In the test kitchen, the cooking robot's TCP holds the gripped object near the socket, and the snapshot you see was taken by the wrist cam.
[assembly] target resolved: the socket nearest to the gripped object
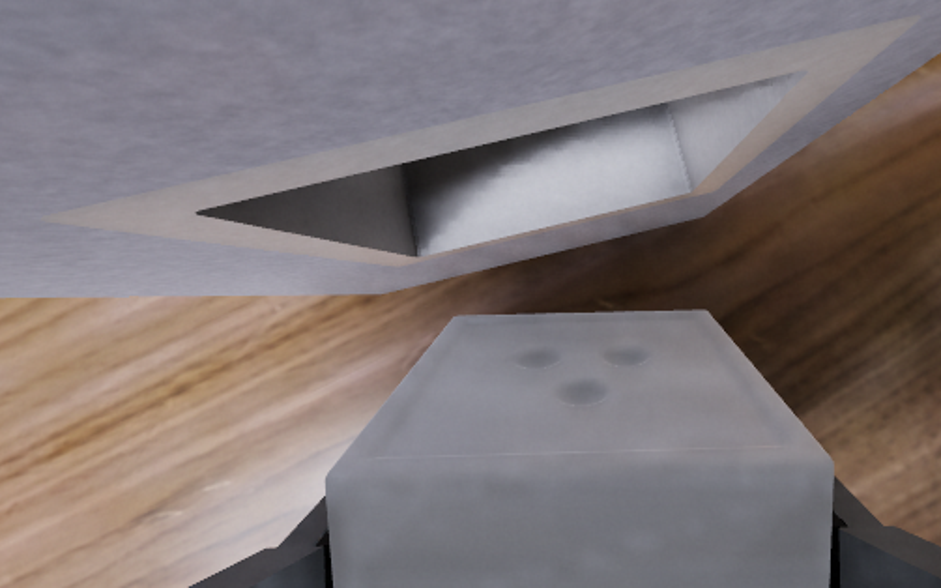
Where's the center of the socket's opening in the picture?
[540, 198]
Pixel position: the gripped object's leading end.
[581, 363]
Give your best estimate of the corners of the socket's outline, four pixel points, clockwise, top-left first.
[187, 213], [812, 68], [691, 192], [417, 257]
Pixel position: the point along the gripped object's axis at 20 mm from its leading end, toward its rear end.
[583, 485]
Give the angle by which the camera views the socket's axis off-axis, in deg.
77.9
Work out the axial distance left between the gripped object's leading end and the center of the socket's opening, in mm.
24.7
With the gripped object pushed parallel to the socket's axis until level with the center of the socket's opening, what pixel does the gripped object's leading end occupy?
[545, 207]
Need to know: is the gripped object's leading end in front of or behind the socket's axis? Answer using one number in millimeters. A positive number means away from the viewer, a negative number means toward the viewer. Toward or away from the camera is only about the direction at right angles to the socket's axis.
7.7
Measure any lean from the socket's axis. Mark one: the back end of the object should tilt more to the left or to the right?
right
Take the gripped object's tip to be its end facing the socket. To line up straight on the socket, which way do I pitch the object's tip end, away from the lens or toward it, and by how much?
Away from the lens, 16.5°
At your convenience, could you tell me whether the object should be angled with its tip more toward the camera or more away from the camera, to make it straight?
Away
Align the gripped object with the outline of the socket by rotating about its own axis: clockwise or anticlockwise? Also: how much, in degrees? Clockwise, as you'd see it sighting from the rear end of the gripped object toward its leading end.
0.3 degrees clockwise
